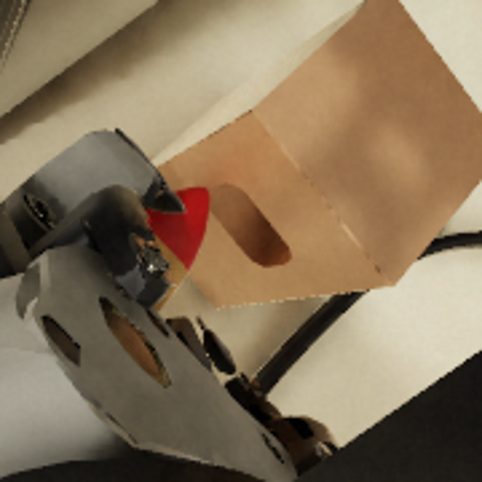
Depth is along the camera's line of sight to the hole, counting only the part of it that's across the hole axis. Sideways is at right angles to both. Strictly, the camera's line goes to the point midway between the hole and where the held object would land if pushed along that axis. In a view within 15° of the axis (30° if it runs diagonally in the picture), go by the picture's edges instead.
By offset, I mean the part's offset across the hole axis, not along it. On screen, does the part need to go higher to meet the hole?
No

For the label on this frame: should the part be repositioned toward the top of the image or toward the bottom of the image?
Bottom

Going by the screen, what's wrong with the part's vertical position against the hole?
It's high

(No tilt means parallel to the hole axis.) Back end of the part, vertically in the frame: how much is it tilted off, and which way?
5°, down

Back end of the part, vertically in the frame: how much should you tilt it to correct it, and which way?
5°, up

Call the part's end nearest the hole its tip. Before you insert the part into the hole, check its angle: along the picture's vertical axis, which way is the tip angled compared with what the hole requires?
Up
